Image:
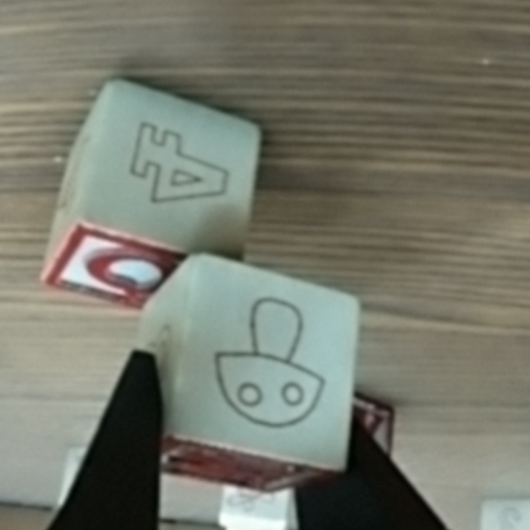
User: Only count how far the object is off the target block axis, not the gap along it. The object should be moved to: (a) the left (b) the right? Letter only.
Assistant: a
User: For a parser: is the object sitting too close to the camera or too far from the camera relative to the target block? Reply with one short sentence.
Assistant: It is too close to the camera.
